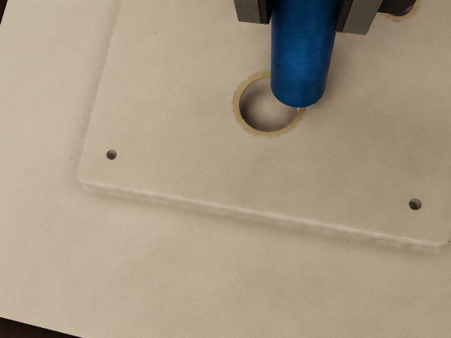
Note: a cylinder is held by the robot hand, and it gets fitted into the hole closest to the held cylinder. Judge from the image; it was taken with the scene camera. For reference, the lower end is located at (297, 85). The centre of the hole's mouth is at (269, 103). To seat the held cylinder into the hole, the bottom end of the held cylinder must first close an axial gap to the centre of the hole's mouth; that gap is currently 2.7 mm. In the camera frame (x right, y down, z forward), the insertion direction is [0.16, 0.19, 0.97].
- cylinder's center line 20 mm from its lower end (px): (302, 40)
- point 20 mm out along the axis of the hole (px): (269, 70)
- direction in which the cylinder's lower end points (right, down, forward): [0.15, 0.31, 0.94]
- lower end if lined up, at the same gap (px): (269, 99)
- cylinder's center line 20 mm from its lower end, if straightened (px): (302, 49)
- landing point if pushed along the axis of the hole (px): (296, 90)

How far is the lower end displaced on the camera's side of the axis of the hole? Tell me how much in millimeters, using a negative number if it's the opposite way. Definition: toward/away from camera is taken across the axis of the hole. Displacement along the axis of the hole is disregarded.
-4.5

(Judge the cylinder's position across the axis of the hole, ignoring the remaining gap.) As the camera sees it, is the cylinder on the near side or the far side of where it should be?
the far side

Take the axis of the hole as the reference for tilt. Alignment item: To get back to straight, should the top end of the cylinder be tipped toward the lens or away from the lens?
The top end should be tipped 7.4° toward the lens.

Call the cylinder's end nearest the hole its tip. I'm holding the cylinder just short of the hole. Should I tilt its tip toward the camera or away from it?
Away from the camera.
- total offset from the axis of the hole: 9.1 mm
